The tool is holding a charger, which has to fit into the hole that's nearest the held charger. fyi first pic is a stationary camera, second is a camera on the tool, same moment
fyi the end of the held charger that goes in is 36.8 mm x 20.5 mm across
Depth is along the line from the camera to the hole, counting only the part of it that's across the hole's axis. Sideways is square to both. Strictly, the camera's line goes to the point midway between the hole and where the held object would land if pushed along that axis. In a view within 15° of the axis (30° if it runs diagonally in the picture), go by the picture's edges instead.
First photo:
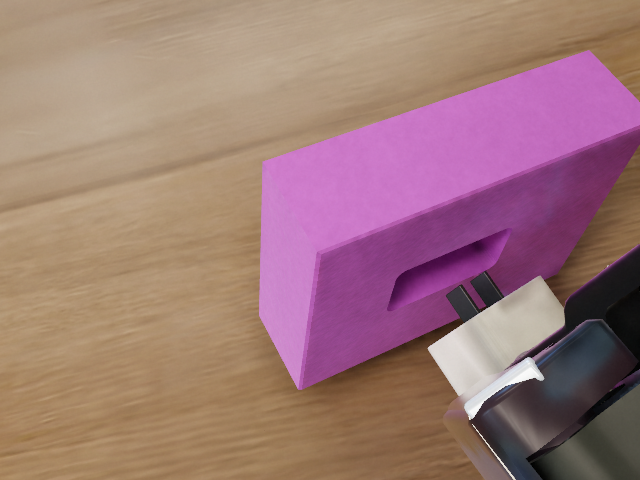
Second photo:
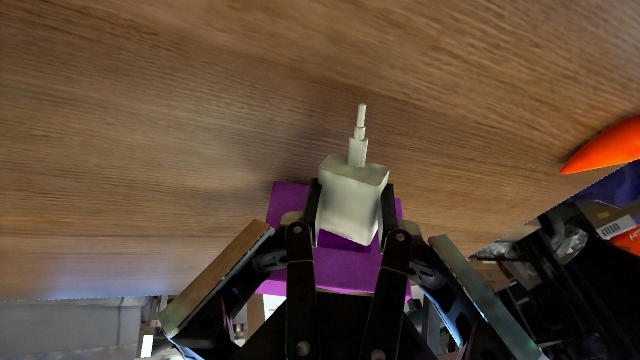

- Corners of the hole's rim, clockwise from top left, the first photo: (397, 274), (515, 224), (494, 266), (385, 314)
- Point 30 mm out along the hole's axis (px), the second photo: (354, 213)

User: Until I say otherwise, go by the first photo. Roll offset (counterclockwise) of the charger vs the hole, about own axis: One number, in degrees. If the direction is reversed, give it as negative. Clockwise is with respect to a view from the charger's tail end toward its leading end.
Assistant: -25

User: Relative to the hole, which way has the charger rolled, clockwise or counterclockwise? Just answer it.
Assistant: Clockwise

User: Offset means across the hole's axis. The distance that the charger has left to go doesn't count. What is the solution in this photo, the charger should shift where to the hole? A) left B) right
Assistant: A

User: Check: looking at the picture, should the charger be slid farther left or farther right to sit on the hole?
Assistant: Farther left
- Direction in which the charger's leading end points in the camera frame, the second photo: [-0.02, 0.80, 0.61]
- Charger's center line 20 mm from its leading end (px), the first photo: (509, 344)
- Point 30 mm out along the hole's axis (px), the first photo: (511, 358)

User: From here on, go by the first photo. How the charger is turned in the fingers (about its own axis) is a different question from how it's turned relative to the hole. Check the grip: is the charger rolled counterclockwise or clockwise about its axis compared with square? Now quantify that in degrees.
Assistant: Clockwise, 21°
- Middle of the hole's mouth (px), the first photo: (449, 270)
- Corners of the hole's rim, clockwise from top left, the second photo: (318, 219), (370, 226), (371, 253), (316, 246)

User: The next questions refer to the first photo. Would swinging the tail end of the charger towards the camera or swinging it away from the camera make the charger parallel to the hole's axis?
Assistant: Towards

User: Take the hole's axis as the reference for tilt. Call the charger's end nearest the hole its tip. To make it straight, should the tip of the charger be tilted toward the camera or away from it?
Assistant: The tip should be tilted 16° away from the camera.
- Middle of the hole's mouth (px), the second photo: (344, 236)
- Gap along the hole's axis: 7 mm
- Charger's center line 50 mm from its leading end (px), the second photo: (352, 176)
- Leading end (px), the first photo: (465, 282)
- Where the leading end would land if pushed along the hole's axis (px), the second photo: (344, 240)
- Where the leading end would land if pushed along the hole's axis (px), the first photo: (452, 263)

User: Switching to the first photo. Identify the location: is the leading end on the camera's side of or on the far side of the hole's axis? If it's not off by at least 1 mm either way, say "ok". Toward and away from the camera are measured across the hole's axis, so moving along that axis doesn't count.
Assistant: Camera's side
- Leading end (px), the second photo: (346, 235)
